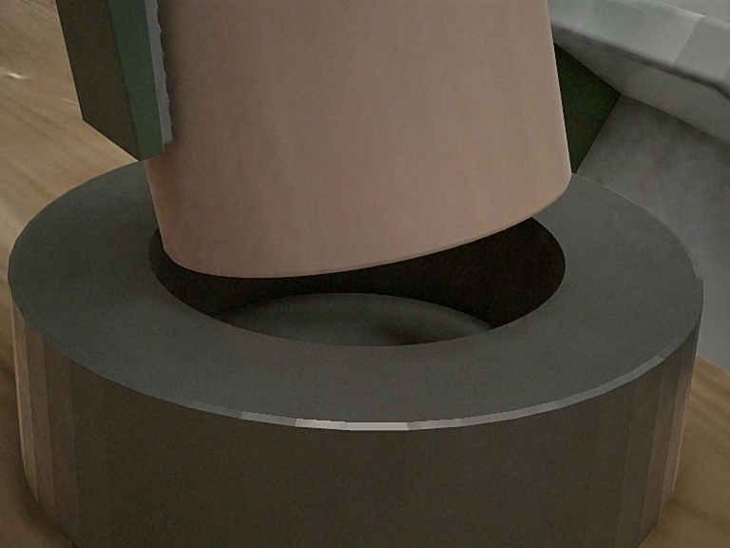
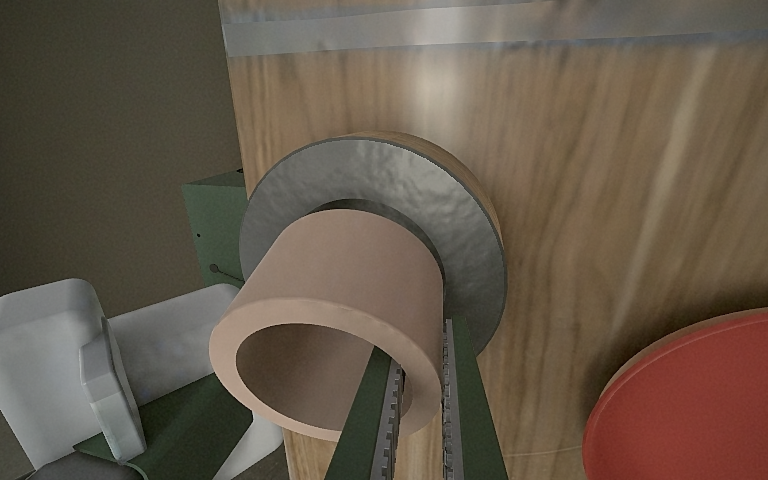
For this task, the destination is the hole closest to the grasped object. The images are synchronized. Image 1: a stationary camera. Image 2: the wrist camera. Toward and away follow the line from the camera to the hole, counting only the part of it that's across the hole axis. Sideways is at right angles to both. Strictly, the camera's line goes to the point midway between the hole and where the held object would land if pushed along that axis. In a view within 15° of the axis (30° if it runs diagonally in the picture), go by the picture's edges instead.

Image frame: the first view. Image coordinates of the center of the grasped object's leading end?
(366, 206)
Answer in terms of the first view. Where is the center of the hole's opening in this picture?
(357, 248)
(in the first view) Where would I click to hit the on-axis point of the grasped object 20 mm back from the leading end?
(347, 105)
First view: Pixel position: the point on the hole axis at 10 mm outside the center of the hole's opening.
(359, 201)
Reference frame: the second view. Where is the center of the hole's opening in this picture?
(360, 280)
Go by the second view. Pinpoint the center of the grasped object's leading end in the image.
(354, 284)
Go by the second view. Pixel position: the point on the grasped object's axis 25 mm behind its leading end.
(341, 327)
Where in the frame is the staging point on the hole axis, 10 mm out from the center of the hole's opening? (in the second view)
(353, 291)
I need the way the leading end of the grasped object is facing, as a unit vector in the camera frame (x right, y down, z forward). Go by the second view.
[0.14, -0.57, 0.81]
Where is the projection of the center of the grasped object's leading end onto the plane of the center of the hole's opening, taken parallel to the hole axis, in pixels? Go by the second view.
(361, 274)
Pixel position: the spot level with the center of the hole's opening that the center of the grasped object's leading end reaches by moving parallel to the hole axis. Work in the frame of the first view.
(365, 255)
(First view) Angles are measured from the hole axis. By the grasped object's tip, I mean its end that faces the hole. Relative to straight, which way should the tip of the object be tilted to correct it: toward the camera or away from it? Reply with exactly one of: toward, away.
away
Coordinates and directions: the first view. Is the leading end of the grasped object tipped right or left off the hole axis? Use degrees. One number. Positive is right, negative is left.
12
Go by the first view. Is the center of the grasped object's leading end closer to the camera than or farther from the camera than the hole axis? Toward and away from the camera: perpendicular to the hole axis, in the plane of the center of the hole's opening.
closer
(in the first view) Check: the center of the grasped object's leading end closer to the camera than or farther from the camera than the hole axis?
closer
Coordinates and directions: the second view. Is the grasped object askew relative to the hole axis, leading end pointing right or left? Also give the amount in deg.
12° left
